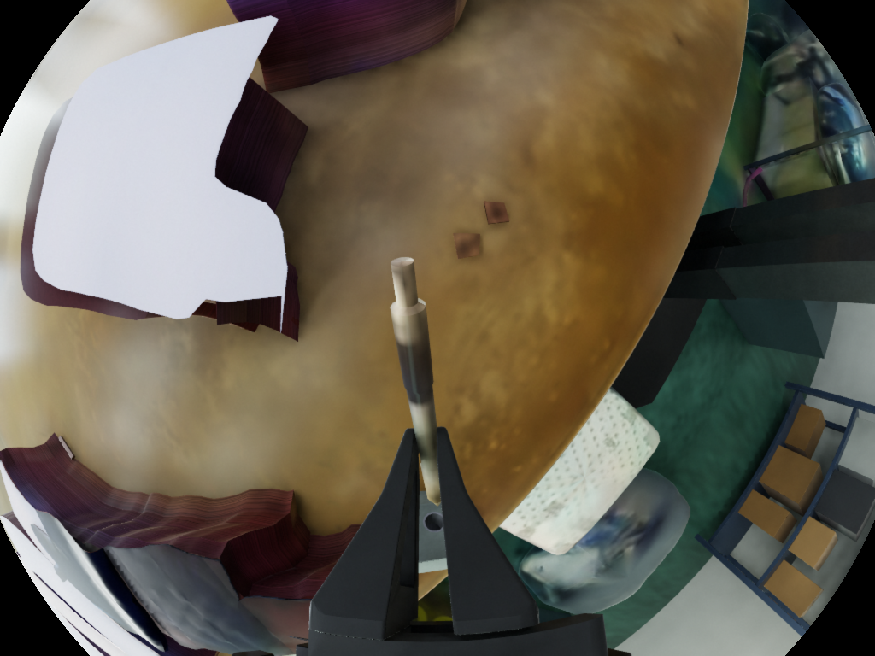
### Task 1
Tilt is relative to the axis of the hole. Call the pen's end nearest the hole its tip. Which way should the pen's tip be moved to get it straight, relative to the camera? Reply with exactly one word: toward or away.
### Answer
away

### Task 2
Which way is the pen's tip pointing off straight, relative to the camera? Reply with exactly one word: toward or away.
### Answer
toward

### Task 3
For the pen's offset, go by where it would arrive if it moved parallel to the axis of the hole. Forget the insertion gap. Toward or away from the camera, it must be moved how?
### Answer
Toward the camera

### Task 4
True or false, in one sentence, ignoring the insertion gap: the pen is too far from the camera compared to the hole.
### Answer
True, it is too far from the camera.

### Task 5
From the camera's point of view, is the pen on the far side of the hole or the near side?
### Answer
The far side

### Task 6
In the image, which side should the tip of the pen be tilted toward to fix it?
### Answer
Left

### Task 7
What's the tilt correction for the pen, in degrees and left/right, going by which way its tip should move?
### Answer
8.3° left

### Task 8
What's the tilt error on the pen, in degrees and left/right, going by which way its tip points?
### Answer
8.3° right
